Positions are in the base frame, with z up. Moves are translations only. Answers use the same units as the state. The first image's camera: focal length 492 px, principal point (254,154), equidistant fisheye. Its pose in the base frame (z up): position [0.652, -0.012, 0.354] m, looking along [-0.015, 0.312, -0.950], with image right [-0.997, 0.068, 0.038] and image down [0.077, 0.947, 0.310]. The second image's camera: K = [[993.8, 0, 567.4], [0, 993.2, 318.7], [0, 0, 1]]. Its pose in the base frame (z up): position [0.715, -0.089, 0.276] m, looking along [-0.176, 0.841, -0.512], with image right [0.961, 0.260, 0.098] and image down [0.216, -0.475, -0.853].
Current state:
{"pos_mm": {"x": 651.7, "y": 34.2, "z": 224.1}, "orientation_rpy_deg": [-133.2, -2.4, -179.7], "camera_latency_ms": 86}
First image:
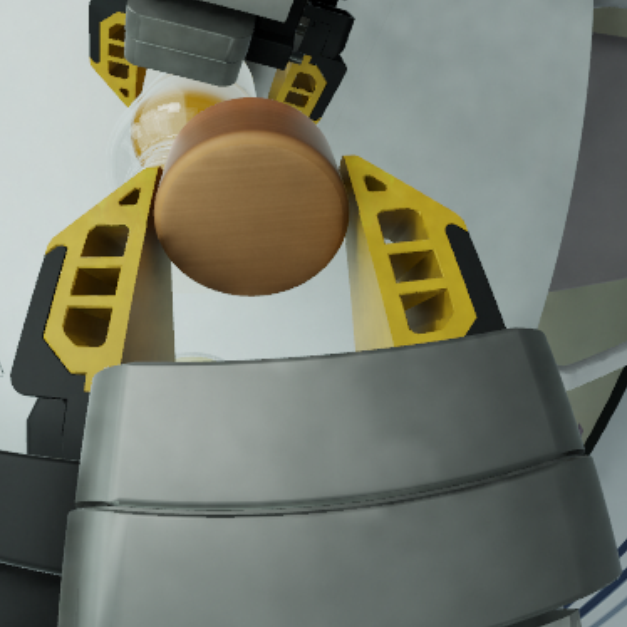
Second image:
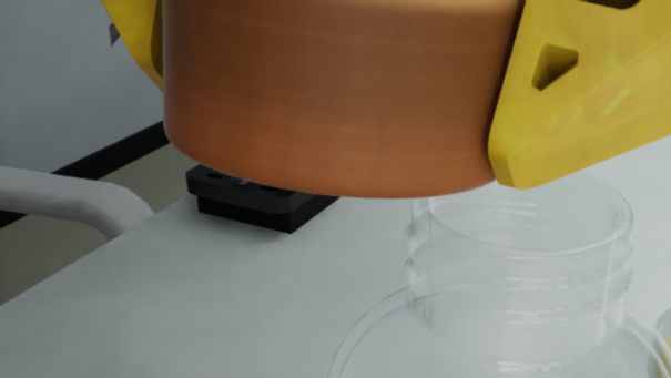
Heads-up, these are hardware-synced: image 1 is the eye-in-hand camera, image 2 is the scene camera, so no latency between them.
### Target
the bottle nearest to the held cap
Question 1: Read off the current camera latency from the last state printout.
86 ms
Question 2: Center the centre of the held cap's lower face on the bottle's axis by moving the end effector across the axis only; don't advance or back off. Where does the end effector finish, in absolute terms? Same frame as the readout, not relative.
{"x": 676.7, "y": 46.9, "z": 224.1}
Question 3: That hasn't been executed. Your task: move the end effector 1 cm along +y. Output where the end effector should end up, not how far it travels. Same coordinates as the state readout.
{"x": 651.7, "y": 44.2, "z": 224.1}
